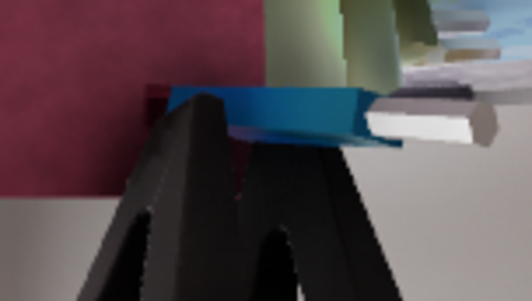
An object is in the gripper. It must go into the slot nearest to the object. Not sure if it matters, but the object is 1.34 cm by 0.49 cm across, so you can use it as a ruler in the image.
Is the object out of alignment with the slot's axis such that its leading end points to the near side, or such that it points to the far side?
far side

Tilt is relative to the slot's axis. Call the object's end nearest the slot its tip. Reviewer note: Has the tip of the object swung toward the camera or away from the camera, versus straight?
The tip has swung 2° away from the camera.

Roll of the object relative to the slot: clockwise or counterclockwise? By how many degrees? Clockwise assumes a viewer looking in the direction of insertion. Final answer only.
11° clockwise

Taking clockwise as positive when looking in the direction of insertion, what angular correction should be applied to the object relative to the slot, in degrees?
-11°

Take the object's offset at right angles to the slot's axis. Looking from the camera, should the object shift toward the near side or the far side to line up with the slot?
Near side

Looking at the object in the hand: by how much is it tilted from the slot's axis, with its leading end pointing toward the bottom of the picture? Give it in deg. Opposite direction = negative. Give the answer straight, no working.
-5

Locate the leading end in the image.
(208, 114)

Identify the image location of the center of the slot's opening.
(190, 107)

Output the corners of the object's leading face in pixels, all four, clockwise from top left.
(172, 86), (251, 109), (244, 141), (164, 119)

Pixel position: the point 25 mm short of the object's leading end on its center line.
(305, 117)

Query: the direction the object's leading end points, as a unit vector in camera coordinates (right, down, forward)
[-0.45, 0.13, 0.88]

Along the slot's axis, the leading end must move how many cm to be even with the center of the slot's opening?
0.08 cm

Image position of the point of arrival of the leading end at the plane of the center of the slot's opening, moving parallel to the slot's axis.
(206, 114)
